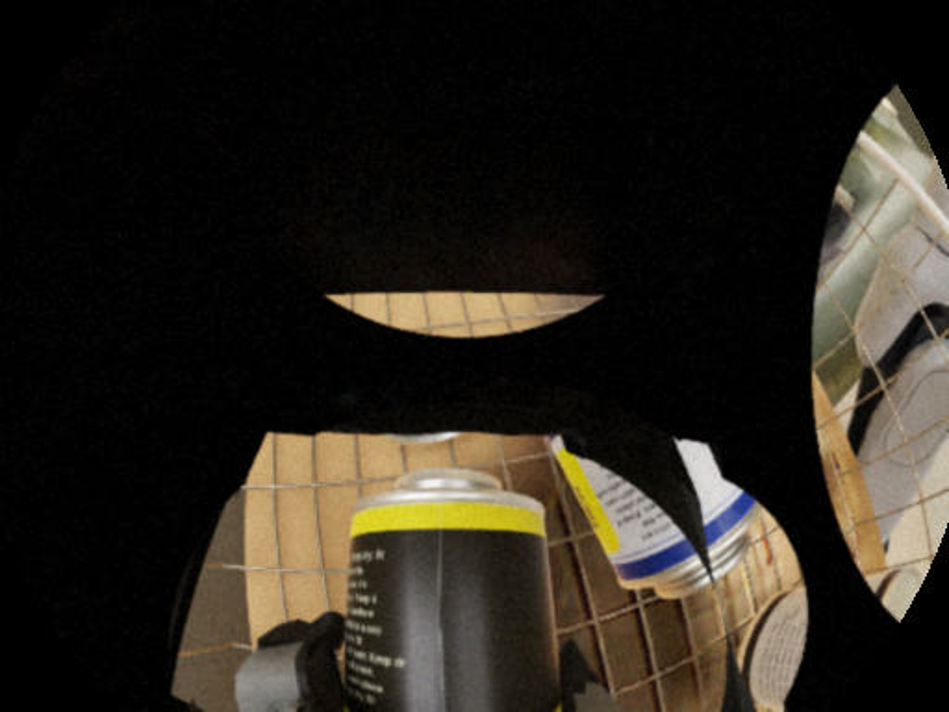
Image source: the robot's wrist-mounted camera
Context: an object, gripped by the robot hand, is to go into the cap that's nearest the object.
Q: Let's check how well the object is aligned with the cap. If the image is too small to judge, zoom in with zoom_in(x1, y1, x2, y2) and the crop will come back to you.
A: zoom_in(200, 182, 730, 712)
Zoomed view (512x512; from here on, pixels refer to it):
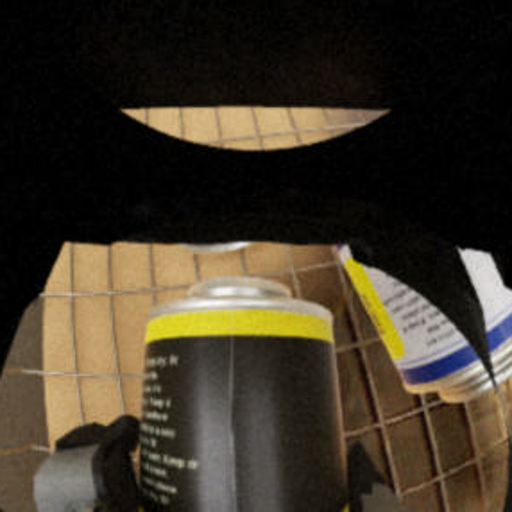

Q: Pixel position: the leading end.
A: (238, 296)

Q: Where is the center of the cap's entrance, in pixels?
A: (225, 233)

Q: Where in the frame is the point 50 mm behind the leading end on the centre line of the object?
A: (241, 427)

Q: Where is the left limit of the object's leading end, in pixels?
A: (187, 296)

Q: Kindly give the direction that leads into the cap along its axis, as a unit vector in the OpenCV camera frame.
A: [-0.22, -0.82, 0.53]

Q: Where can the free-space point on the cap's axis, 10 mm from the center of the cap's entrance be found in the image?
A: (229, 255)

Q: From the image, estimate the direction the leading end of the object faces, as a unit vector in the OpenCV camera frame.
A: [-0.04, -0.75, 0.66]

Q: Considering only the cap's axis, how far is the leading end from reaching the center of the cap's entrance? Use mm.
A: 27.2 mm

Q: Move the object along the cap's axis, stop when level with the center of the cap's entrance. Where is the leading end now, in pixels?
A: (226, 233)

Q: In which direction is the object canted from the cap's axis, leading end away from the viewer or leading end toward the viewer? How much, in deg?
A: Away, 8 deg

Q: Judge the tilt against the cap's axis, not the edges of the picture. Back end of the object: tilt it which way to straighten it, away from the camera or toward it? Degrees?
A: Away from the camera, 8°

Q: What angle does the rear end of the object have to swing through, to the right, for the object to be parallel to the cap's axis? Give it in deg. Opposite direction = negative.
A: 11

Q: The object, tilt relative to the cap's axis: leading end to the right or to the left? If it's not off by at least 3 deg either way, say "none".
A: Right
